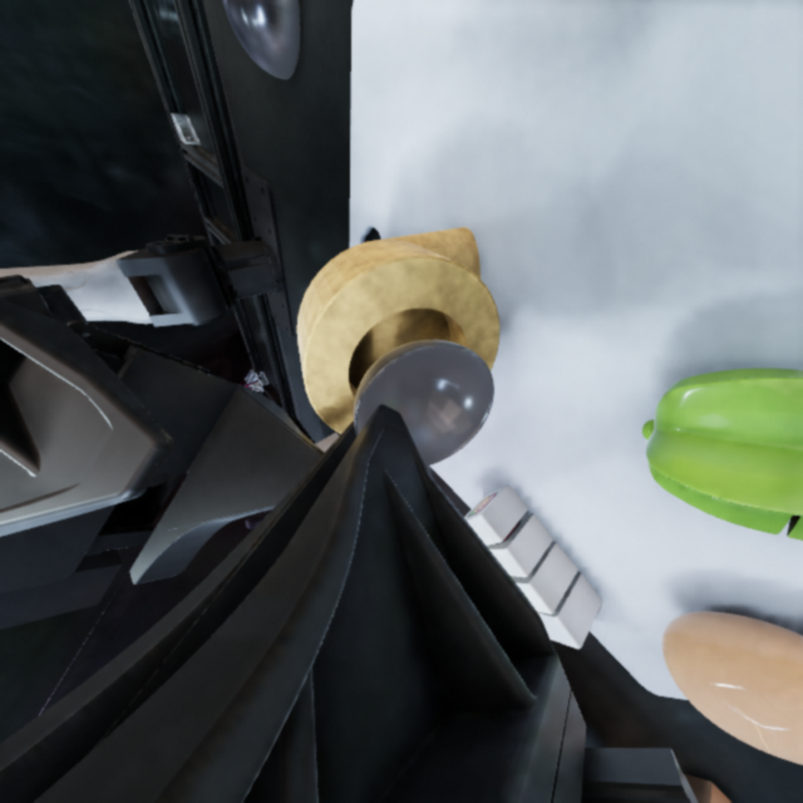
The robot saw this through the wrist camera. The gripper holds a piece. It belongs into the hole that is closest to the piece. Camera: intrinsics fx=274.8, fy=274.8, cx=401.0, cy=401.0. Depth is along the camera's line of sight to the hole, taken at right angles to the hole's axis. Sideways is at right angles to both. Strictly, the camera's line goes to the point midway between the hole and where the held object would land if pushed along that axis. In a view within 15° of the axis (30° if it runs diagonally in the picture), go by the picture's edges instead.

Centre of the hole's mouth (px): [411, 369]
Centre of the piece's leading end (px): [405, 379]
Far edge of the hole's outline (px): [435, 405]
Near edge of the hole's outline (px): [378, 321]
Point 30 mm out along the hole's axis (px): [444, 414]
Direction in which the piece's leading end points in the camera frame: [-0.31, -0.53, 0.79]
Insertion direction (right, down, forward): [-0.34, -0.58, 0.74]
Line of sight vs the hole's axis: 38°
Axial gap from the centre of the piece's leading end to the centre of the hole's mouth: 0.7 mm
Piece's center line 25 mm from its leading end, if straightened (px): [429, 416]
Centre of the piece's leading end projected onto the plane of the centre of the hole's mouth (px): [404, 378]
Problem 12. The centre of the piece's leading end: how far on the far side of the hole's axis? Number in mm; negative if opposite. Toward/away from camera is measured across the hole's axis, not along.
+1.8
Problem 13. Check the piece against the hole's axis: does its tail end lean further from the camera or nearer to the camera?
Nearer
